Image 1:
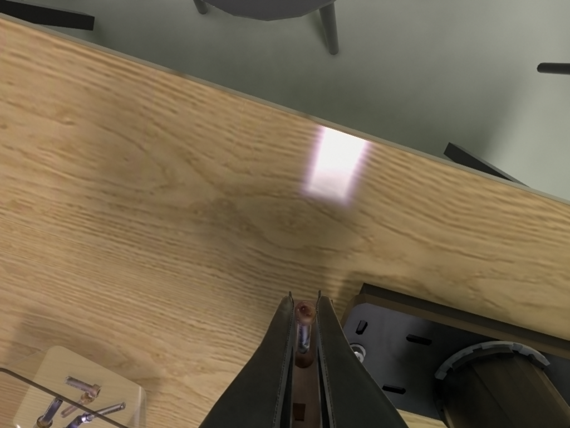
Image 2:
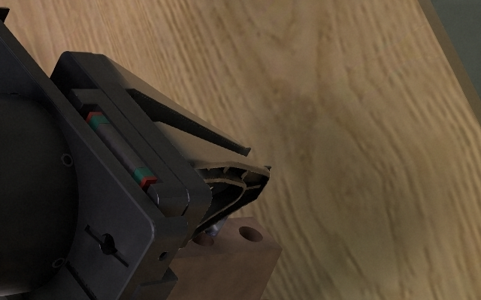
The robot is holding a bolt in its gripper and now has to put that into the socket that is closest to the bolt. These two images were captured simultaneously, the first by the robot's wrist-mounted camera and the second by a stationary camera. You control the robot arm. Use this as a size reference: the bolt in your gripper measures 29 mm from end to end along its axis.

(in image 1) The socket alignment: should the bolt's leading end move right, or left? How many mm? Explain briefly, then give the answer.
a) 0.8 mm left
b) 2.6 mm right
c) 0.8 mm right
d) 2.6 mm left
Leading end at (302, 348), socket at (303, 358)
Gap along the axis ≈ 2.3 mm
Pushed straight in, it lands at (303, 351)
Its miss has a component of 1.9 px right
Scale that way ≈ 2.25 px/mm
Offset = 1.9 / 2.25 = 0.8 mm
Answer: a
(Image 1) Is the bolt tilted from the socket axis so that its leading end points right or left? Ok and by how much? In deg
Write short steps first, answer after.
Leading end at (302, 348)
20 mm back along its center line: (304, 322)
If it were straight, that would be at (296, 322)
The difference has a component of 7.6 px right
At about 2.42 px/mm, that's 7.6 / 2.42 = 3.1 mm
Its back end leans asin(3.1 / 20) = 9° that way, so its leading end points left
Answer: 9 deg left
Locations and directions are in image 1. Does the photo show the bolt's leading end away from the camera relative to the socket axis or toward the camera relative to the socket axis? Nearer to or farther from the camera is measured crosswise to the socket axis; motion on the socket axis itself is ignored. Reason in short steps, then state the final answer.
Image 1: leading end at (302, 348), socket at (303, 358)
Image 2: leading end at (210, 232), socket at (201, 238)
Let g be the gap along the axis, d the offset away from image 1's camera, and s the offset to the right in image 1
s ≈ 0.8 mm
In image 1 it looks 3.8 mm out along the axis: 0.52 g + 0.86 d = 3.8
In image 2 it looks 3.2 mm out along the axis: 0.86 g + 0.46 d - 0.22 s = 3.2
Solving: g = 2.3 mm, d = 3.0 mm
Answer: away
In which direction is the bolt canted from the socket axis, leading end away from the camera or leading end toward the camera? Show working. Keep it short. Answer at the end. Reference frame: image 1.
Leading end at (302, 348)
20 mm back along its center line: (304, 322)
If it were straight, that would be at (296, 322)
The difference has a component of 1.7 px toward the camera
At about 2.04 px/mm, that's 1.7 / 2.04 = 0.8 mm
Its back end leans asin(0.8 / 20) = 2° that way, so its leading end points away from the camera
Answer: away
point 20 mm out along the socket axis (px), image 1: (296, 332)
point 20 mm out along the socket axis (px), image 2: (220, 192)
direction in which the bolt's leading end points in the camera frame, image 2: [-0.44, 0.73, 0.52]
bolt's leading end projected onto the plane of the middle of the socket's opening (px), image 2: (207, 237)
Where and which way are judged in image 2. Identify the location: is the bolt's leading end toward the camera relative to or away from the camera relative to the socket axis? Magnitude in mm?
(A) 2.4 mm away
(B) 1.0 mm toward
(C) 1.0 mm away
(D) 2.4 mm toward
A
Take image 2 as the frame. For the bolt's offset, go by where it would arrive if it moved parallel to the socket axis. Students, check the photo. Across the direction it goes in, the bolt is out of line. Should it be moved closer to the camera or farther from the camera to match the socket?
Closer
